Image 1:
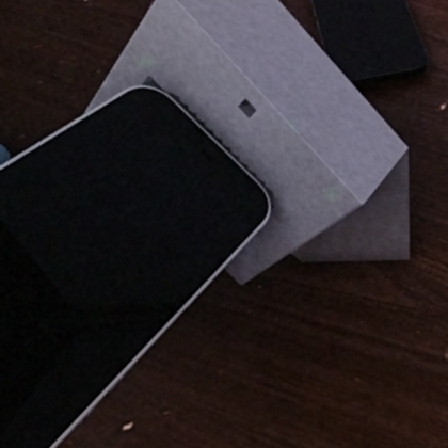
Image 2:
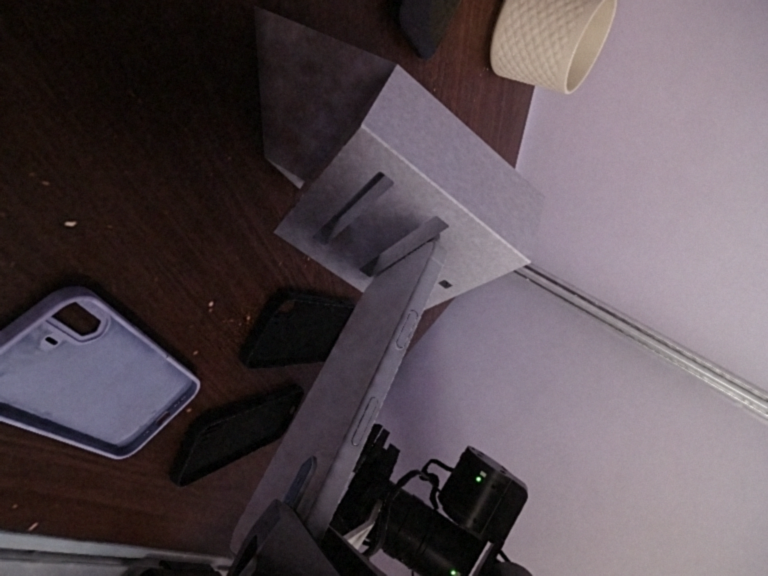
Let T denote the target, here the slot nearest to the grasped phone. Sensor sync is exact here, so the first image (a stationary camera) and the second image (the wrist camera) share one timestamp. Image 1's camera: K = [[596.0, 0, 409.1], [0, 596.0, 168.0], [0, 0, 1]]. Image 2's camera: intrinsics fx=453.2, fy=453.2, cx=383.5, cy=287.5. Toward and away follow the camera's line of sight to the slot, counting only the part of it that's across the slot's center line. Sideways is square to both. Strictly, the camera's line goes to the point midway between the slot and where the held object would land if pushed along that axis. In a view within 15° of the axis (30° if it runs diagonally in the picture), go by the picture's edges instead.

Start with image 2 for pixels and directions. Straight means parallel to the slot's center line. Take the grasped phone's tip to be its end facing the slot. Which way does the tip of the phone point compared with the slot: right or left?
Right

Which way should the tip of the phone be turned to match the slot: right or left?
Left

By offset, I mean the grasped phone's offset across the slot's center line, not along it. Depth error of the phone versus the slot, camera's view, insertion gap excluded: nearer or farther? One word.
farther

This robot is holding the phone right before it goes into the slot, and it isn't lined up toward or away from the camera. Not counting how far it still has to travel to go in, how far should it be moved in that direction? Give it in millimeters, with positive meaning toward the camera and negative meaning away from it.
+4 mm

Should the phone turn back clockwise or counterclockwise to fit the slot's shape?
clockwise

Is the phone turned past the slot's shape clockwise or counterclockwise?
counterclockwise

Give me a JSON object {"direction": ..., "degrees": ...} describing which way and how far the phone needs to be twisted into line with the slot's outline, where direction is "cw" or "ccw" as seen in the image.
{"direction": "cw", "degrees": 2}

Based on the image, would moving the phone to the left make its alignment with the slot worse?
No

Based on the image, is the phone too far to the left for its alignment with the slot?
No

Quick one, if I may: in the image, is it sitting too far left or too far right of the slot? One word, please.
right
